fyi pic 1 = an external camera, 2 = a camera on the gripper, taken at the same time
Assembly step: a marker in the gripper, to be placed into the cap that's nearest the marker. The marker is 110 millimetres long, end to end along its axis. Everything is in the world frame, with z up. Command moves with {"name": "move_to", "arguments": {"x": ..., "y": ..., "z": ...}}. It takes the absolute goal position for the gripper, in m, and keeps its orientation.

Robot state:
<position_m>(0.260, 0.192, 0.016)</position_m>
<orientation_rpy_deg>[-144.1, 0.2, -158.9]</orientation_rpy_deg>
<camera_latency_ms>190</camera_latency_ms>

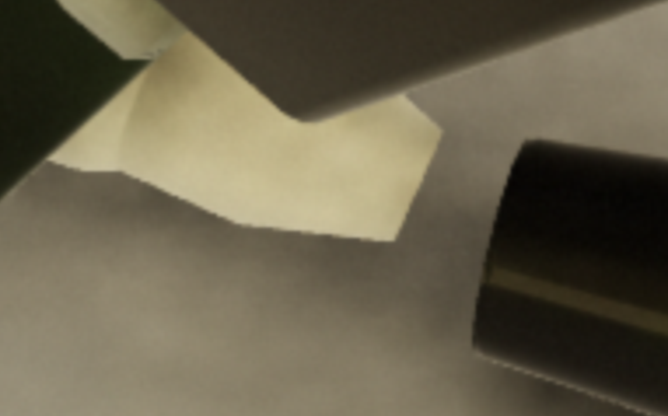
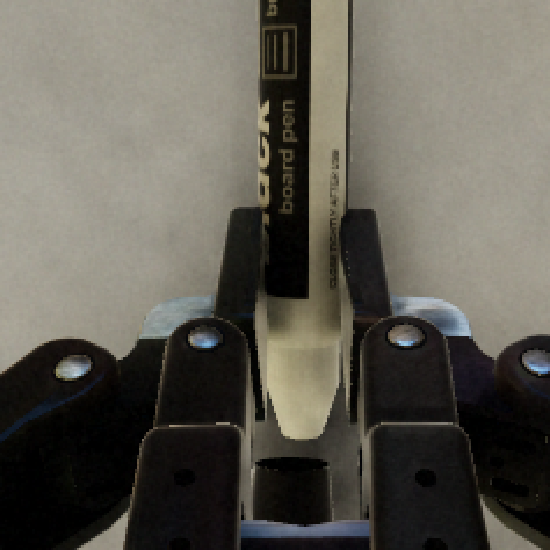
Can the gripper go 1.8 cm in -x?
{"name": "move_to", "arguments": {"x": 0.242, "y": 0.192, "z": 0.016}}

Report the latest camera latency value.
190 ms
